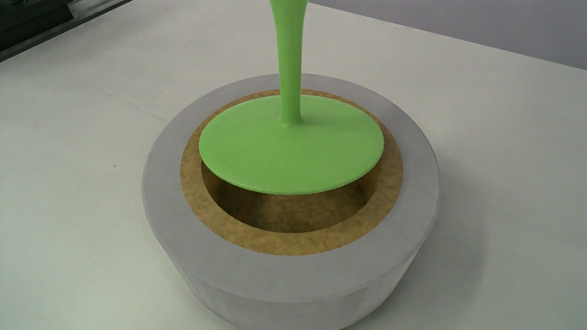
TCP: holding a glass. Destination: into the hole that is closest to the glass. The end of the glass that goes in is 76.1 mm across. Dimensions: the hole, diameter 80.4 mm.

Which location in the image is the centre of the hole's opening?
(291, 153)

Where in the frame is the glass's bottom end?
(291, 136)

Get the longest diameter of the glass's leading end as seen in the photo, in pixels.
183 px

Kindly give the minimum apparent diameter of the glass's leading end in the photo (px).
99 px

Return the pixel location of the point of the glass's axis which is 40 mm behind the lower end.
(289, 38)

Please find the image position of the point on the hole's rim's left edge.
(202, 154)

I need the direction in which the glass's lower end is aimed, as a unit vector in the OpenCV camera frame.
[0.01, 0.80, 0.60]

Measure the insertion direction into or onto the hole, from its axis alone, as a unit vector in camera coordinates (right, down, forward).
[0.00, 0.66, 0.75]

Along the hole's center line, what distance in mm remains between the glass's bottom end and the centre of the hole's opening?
11.6 mm

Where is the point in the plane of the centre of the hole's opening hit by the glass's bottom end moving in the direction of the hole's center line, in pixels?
(291, 154)

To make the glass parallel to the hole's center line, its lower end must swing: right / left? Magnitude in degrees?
Left, 1 degree

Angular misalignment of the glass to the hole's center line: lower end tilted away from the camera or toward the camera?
Toward

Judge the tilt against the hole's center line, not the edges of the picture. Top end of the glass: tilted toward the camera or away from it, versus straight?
Away

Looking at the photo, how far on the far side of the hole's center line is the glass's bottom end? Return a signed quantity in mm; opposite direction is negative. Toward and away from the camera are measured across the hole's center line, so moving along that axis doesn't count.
-0.5
